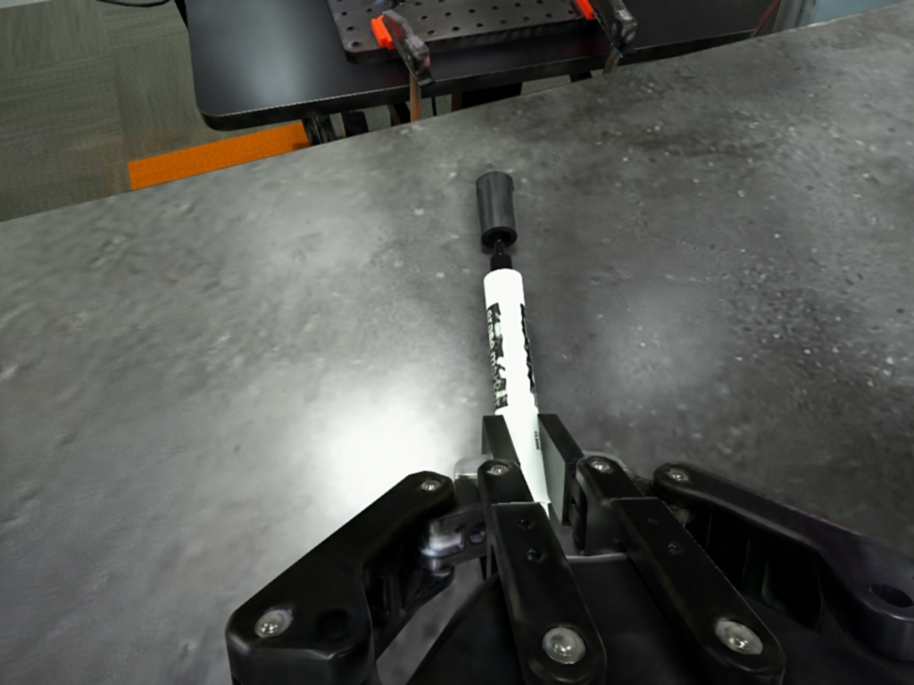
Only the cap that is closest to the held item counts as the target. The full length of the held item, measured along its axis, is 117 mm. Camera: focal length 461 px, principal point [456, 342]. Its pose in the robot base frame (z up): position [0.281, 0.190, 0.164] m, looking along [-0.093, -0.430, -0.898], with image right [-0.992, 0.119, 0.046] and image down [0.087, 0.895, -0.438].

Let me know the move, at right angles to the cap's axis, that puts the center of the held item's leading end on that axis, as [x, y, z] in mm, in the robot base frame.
[-0.7, 0.0, -1.5]
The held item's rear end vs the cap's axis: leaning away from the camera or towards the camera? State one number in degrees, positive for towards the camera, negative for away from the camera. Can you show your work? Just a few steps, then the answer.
Leading end at [498, 240]
50 mm back along its center line: [509, 341]
If it were straight, that would be at [508, 341]
The difference has a component of 0.3 px towards the camera
At about 1.06 px/mm, that's 0.3 / 1.06 = 0.3 mm
Its rear end leans asin(0.3 / 50) = 0° that way
So: 0
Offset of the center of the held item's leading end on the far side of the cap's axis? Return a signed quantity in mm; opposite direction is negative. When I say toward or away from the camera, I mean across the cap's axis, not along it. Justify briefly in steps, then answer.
Leading end at [498, 240], cap at [499, 238]
Gap along the axis ≈ 2.2 mm
Pushed straight in, it lands at [498, 236]
Its miss has a component of 2.2 px towards the camera
Scale that way ≈ 1.4 px/mm
Offset = 2.2 / 1.4 = 1.6 mm
So: -1.6
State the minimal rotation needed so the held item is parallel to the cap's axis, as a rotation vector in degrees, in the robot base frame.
[0, 0, 0]
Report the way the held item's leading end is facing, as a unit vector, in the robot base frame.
[-0.07, -1.00, 0.00]
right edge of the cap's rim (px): [511, 236]
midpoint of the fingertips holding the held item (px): [517, 439]
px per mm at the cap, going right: 2.2
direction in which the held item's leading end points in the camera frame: [-0.04, -0.90, 0.43]
